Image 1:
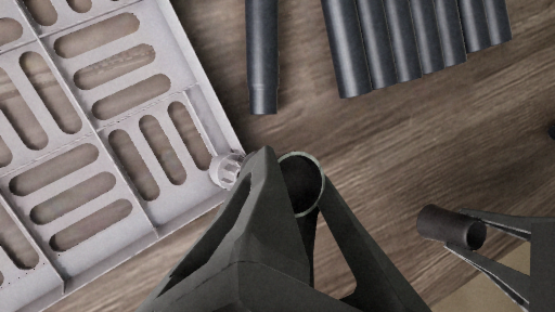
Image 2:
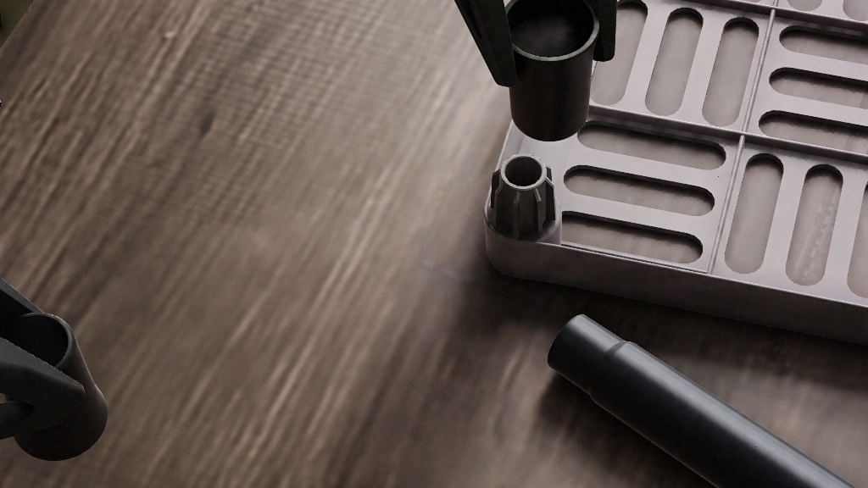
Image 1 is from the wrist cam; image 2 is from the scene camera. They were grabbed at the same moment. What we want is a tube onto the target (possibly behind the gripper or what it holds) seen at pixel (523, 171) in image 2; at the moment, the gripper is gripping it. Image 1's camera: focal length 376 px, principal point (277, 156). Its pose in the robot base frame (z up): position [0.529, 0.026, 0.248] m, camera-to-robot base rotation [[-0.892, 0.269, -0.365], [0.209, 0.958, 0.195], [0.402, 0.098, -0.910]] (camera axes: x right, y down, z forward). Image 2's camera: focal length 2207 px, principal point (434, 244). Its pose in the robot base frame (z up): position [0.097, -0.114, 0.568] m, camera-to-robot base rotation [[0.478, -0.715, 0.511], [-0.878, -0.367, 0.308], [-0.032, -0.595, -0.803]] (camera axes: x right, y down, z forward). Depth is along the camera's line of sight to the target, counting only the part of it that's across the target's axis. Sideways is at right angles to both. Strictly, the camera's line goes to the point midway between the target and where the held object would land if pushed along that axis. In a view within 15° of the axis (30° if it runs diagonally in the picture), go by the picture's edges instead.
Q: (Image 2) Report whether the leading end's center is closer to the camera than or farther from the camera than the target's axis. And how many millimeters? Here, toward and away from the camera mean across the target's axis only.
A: Closer, 2.6 mm
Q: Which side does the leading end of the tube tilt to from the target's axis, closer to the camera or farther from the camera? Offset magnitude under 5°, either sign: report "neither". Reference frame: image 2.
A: neither
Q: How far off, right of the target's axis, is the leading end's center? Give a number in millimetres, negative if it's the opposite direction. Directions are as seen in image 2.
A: 7.7
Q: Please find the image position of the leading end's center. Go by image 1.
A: (259, 171)
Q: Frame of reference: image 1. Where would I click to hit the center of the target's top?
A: (246, 177)
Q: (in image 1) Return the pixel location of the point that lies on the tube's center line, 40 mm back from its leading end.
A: (296, 184)
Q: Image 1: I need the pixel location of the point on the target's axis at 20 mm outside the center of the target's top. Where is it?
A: (258, 182)
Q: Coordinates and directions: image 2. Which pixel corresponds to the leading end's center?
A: (549, 113)
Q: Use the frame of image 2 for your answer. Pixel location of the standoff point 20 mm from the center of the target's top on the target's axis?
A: (523, 129)
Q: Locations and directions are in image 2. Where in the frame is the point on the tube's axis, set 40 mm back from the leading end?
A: (549, 22)
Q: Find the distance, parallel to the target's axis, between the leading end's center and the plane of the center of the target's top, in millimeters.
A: 30.3 mm
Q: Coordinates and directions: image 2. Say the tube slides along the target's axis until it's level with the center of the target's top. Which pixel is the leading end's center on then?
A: (548, 177)
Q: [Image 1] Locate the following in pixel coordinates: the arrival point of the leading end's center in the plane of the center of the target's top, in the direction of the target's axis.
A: (241, 164)
